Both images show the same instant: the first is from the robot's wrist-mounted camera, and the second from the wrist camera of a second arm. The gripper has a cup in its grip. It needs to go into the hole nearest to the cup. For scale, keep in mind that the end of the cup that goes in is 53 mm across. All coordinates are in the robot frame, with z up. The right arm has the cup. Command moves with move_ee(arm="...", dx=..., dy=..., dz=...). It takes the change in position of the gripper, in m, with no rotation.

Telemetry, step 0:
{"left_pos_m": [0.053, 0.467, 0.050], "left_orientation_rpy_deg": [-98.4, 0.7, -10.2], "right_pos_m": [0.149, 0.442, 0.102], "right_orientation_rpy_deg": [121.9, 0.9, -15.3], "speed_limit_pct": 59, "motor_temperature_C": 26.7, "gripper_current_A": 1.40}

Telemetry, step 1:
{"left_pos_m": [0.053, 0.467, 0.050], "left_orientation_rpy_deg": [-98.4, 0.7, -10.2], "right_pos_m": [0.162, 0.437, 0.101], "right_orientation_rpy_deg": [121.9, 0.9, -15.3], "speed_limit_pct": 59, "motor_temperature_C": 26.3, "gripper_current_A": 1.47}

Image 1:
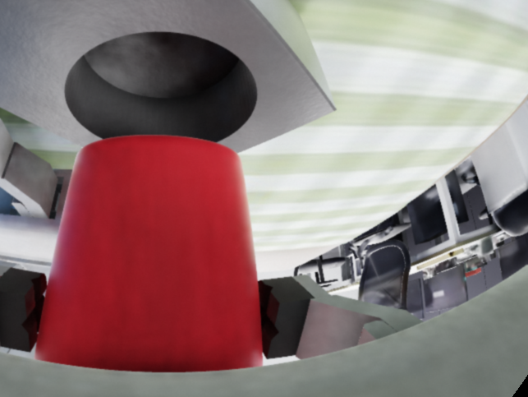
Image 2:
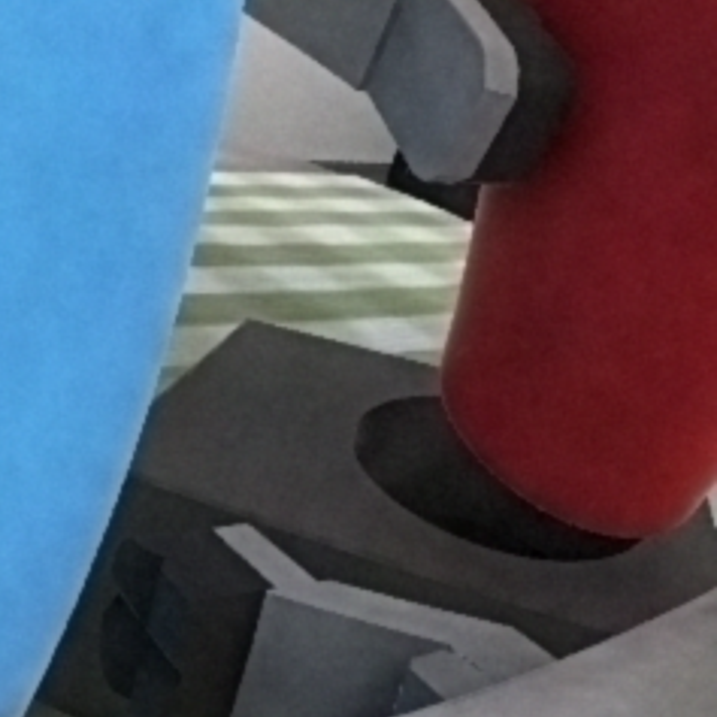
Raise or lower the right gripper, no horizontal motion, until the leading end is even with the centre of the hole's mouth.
move_ee(arm="right", dx=0.000, dy=0.000, dz=-0.011)
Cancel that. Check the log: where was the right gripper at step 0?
[0.149, 0.442, 0.102]
